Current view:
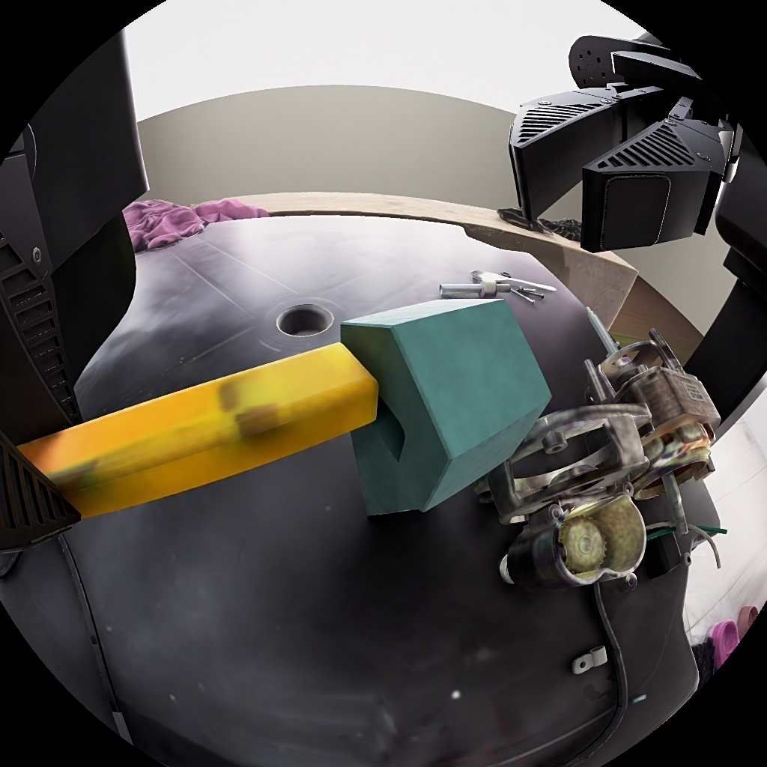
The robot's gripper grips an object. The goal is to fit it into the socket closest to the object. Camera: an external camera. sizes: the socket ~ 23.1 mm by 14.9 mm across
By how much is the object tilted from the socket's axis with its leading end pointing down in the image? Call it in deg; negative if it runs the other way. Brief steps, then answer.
Leading end at x=361, y=377
50 mm back along its center line: x=173, y=435
If it were straight, that would be at x=175, y=442
The difference has a component of 7.8 px up in the image
At about 4.26 px/mm, that's 7.8 / 4.26 = 1.8 mm
Its rear end leans asin(1.8 / 50) = 2° that way, so its leading end points down in the image
So: 2
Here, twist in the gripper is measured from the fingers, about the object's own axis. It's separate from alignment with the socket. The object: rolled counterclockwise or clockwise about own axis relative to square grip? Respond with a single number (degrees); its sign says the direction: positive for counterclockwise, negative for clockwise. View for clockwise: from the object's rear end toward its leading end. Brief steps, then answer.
Across its leading end, its midline runs from x=361, y=395 to x=361, y=357
Square in the fingers, that would run from x=359, y=393 to x=363, y=359
So it's rolled about 7° counterclockwise
So: 7
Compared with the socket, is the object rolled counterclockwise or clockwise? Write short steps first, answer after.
Across its leading end, its midline runs from x=361, y=395 to x=361, y=357
Matched to the socket, that would run from x=360, y=394 to x=362, y=359
So it's rolled about 5° counterclockwise
So: counterclockwise
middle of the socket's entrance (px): x=379, y=416
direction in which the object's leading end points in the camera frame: [0.87, -0.27, 0.41]
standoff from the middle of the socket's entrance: 1.7 mm
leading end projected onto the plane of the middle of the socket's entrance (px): x=367, y=375
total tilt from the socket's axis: 2°
